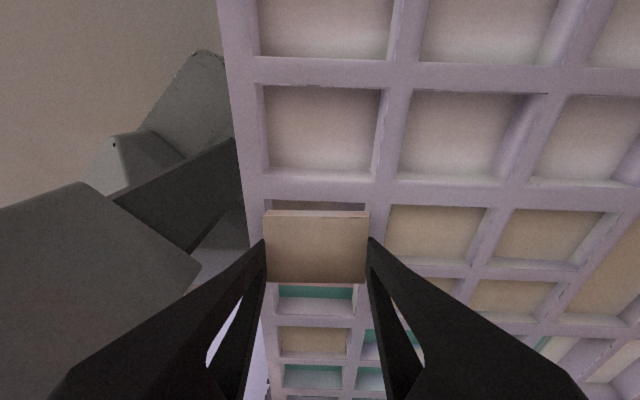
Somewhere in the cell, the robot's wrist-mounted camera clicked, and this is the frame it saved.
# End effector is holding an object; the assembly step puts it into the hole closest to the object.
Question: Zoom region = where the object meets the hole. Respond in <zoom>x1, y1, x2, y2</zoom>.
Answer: <zoom>200, 120, 410, 330</zoom>
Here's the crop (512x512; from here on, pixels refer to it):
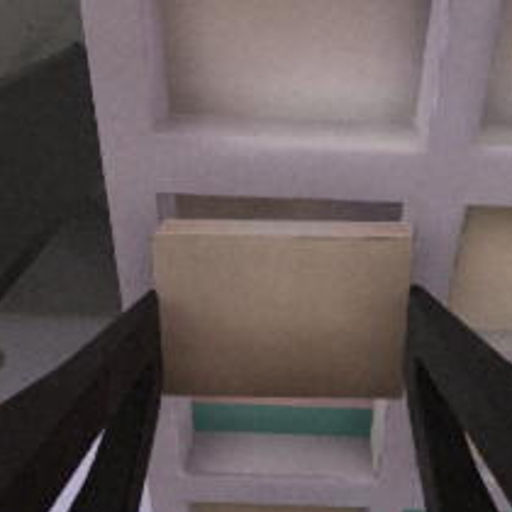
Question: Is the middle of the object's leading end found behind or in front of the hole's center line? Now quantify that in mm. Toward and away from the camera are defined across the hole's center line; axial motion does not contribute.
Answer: Behind, 2 mm
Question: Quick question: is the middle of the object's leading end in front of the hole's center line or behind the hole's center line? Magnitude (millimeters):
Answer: Behind, 2 mm
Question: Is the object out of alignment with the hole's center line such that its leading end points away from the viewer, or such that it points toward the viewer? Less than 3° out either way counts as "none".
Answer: Away
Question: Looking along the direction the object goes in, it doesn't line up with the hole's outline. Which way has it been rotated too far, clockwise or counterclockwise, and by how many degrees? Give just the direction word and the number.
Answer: counterclockwise 1.5
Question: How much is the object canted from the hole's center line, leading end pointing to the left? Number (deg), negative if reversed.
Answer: 0.0
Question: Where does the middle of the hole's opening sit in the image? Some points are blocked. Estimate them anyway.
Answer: (285, 277)
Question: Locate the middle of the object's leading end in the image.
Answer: (284, 299)
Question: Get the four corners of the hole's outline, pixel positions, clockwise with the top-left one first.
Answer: (157, 193), (419, 203), (396, 349), (171, 340)
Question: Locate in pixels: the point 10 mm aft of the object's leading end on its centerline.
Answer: (282, 321)
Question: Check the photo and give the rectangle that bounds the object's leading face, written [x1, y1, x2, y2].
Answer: [163, 218, 405, 373]
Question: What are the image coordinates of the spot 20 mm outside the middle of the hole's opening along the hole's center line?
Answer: (282, 336)
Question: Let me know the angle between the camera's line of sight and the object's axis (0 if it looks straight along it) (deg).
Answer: 26.5°
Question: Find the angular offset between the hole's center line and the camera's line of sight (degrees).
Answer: 35.4°
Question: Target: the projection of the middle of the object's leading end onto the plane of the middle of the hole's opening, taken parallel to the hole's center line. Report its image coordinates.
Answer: (284, 285)
